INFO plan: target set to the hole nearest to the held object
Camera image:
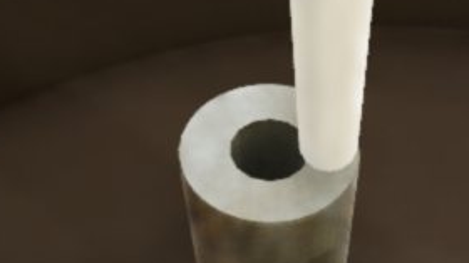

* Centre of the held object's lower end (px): (328, 144)
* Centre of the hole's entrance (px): (269, 149)
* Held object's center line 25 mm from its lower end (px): (330, 40)
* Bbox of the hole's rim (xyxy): [230, 119, 309, 181]
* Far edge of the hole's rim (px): (271, 119)
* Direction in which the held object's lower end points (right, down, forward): [-0.04, 0.26, 0.96]
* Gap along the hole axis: 3.2 mm
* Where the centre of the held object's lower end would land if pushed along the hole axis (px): (327, 159)
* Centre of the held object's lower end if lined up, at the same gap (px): (269, 133)
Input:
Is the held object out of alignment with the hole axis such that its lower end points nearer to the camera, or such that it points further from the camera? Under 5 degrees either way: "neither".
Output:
Further
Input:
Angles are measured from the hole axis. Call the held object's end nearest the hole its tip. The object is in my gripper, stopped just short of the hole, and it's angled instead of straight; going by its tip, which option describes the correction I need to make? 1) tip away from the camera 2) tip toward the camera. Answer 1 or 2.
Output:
2
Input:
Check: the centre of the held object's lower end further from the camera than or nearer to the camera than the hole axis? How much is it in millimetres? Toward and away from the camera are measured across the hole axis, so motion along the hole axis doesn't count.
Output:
Nearer, 1.5 mm
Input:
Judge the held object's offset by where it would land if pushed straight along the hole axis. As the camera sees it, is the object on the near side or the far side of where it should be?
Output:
the near side
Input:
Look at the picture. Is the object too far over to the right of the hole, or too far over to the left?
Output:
right
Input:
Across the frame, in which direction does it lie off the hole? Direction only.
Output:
right
